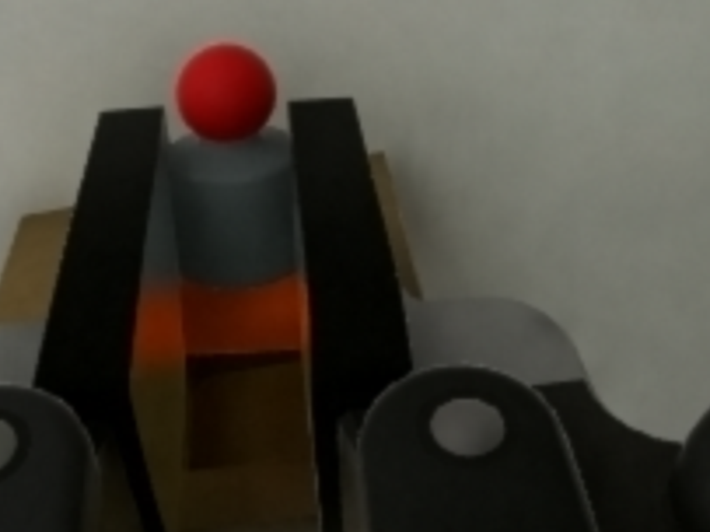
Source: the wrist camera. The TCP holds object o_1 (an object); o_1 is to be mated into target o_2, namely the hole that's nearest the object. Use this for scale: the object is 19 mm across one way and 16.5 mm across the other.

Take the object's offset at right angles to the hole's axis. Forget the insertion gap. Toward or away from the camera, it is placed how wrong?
Too far away from the camera

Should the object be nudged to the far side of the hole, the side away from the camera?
No

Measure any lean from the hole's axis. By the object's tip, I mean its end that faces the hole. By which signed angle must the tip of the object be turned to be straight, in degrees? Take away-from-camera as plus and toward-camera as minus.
+5°

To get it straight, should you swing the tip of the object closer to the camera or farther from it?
farther

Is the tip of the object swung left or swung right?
It's swung left.

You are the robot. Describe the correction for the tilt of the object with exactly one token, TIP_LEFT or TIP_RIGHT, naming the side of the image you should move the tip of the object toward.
TIP_RIGHT

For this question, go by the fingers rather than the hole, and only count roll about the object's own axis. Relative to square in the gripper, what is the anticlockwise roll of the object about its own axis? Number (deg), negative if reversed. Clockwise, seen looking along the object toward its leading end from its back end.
-1
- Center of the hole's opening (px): (258, 373)
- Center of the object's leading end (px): (245, 310)
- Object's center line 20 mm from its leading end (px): (229, 148)
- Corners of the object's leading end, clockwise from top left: (184, 270), (308, 262), (318, 357), (171, 364)
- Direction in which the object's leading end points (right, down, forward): [0.06, 0.88, 0.47]

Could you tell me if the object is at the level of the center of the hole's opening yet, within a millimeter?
No
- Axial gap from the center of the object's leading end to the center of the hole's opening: 0.005 m
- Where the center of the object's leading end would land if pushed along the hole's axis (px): (254, 342)
